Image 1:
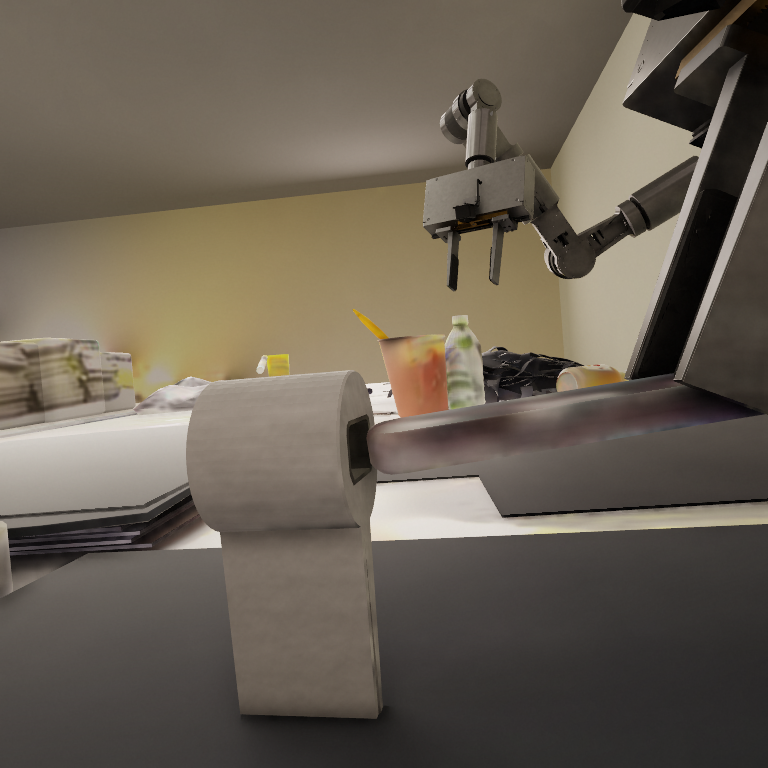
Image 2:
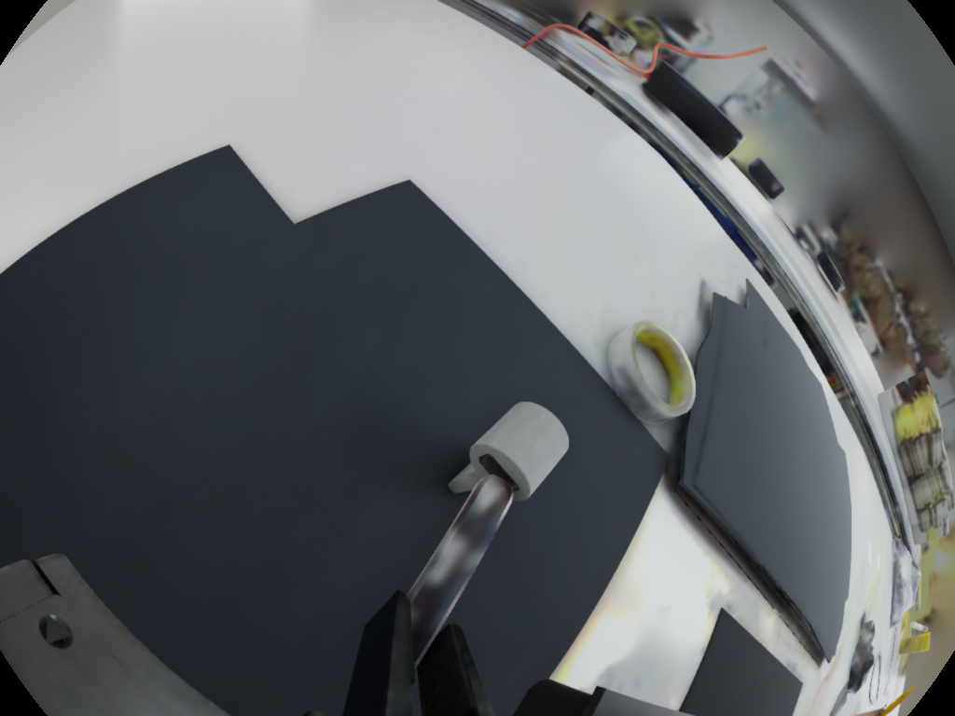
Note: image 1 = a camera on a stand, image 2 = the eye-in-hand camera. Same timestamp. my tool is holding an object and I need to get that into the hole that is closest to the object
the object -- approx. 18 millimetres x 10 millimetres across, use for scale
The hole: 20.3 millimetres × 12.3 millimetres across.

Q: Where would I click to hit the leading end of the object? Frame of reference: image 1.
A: [368, 449]

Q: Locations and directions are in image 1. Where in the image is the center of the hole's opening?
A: [360, 447]

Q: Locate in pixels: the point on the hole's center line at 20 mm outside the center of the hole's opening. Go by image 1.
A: [444, 443]

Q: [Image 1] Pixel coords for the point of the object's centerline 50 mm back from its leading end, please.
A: [571, 416]

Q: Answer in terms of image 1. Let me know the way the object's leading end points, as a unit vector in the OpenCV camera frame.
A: [-0.99, 0.16, -0.01]

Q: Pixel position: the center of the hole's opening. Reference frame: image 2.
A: [498, 473]

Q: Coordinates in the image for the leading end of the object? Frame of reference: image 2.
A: [500, 480]

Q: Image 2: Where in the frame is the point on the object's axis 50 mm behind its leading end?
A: [449, 569]

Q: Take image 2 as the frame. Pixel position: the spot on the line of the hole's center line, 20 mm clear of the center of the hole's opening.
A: [471, 501]

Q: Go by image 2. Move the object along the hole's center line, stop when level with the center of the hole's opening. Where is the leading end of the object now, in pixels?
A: [502, 479]

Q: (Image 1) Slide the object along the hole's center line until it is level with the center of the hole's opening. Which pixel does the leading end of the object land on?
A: [364, 449]

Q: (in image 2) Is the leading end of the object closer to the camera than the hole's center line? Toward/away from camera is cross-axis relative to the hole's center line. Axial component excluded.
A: no

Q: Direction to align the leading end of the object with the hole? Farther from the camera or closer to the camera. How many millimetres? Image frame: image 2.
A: closer, 1.8 mm

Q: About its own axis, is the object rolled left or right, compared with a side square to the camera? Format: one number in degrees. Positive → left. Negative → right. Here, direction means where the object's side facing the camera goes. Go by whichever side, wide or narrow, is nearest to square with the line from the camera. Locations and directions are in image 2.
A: -12

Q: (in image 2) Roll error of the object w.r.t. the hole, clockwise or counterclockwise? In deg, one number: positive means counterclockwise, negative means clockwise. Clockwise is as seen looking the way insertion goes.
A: 9

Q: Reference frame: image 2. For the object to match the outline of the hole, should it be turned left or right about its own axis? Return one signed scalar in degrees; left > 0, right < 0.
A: -9

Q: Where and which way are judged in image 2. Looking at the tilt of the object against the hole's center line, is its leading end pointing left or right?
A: left

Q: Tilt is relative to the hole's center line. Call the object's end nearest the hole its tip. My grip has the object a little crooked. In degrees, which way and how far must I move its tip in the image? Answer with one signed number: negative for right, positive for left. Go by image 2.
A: -13°

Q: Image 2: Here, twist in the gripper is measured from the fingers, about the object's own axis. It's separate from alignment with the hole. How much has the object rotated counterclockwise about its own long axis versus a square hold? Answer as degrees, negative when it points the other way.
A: 8
